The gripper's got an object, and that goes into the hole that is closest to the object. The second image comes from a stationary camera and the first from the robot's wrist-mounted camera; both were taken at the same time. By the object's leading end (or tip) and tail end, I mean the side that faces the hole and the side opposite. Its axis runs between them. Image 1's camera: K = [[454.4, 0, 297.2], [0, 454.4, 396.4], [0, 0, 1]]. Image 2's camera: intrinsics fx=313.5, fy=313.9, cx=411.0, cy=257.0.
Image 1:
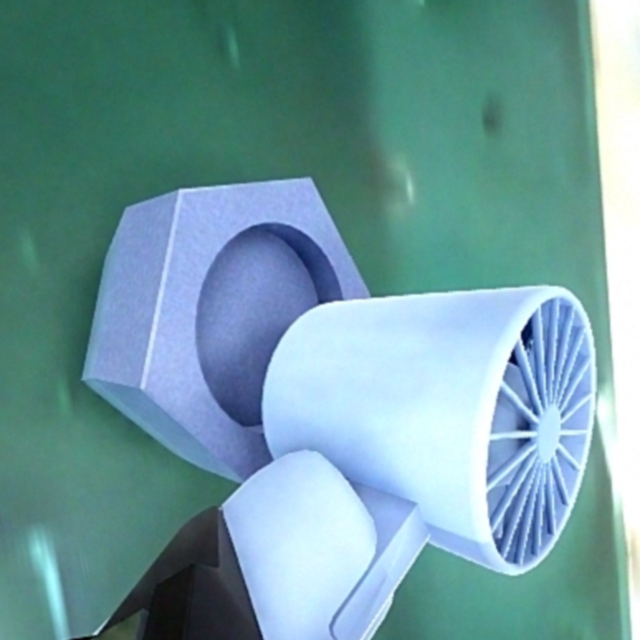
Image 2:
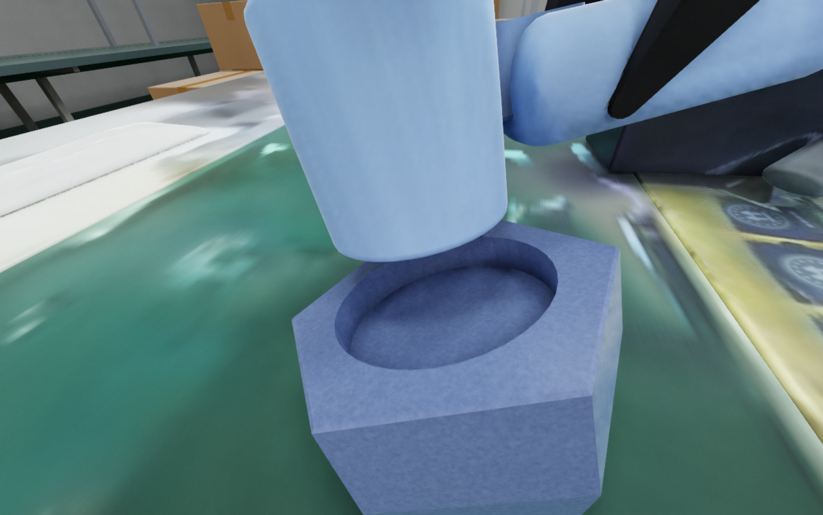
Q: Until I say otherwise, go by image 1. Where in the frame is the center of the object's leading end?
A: (334, 398)
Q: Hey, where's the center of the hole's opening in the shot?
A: (282, 331)
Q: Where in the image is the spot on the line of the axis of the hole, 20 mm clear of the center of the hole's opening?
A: (340, 333)
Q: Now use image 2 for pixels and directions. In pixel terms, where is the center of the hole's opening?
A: (438, 285)
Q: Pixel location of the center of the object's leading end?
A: (418, 220)
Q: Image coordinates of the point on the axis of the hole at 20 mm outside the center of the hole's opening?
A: (416, 214)
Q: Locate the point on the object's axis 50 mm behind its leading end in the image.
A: (372, 21)
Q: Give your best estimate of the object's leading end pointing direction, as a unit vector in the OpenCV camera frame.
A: [0.22, 0.87, 0.44]
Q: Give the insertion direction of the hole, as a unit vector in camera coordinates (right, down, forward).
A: [0.29, 0.87, 0.39]
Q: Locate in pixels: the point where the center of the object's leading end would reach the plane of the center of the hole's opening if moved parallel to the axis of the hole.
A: (429, 256)
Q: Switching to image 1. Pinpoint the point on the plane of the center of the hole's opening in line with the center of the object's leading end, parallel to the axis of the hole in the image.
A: (301, 392)
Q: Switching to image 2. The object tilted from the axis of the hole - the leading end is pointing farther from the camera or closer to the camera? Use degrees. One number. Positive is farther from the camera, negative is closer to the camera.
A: 3
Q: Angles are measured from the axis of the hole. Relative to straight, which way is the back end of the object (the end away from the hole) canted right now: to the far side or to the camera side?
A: Camera side
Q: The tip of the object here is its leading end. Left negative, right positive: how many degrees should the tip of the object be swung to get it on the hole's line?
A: 4°
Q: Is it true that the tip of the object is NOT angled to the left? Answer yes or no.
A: no
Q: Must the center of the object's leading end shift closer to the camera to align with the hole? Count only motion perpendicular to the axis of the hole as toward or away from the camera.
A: yes
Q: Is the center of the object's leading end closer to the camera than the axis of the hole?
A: no
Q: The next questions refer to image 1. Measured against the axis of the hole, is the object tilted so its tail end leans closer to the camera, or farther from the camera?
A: closer
